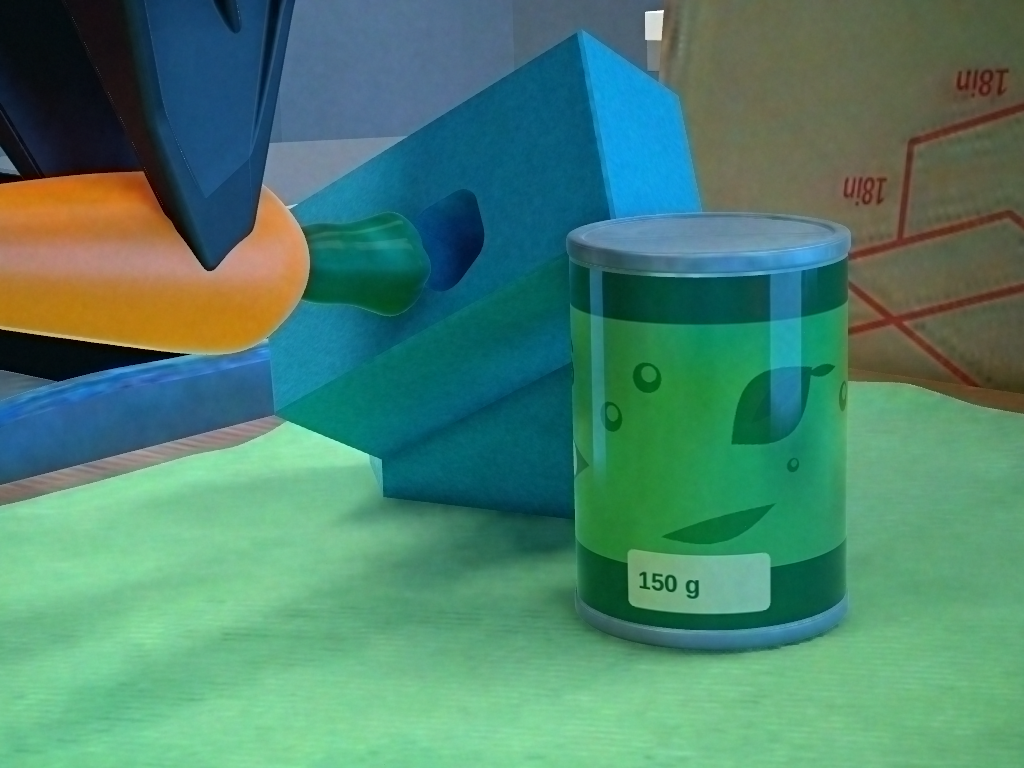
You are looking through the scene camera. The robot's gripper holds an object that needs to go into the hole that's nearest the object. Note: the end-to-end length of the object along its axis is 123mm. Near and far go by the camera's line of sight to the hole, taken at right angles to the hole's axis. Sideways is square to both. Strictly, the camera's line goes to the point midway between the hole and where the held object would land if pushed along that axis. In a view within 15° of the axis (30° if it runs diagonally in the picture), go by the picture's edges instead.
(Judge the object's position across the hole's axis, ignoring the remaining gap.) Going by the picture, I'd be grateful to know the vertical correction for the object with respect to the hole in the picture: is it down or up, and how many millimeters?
Up, 6.7 mm
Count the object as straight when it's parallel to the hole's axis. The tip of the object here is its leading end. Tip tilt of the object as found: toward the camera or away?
As found, the tip is tilted 7.7° away from the camera.
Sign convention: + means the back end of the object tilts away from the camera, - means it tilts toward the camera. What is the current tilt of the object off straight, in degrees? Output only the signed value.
-7.7
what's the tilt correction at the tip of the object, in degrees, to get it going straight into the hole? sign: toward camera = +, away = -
+7.7°
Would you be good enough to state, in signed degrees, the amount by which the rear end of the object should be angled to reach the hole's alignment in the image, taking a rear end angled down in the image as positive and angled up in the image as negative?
-16.7°
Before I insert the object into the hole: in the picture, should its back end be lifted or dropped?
Lifted
